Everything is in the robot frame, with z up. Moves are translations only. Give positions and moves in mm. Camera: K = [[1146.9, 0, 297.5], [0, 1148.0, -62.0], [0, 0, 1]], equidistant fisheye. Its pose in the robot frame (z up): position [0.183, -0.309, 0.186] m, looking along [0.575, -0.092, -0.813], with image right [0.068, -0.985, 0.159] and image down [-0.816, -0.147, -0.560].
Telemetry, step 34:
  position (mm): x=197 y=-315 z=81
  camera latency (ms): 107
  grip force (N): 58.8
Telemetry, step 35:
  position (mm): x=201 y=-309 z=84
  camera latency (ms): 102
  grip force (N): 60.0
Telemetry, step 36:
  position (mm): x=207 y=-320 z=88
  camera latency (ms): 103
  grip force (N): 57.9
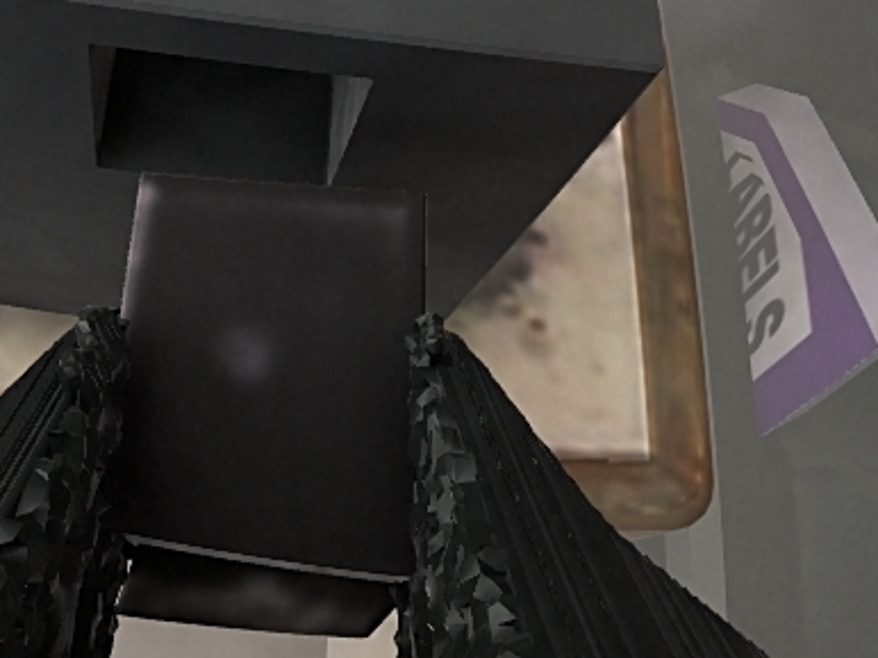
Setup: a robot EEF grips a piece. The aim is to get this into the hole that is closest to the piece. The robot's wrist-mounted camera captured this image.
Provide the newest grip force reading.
57.9 N
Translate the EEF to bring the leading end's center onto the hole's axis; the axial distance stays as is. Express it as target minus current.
x=0 y=7 z=-2
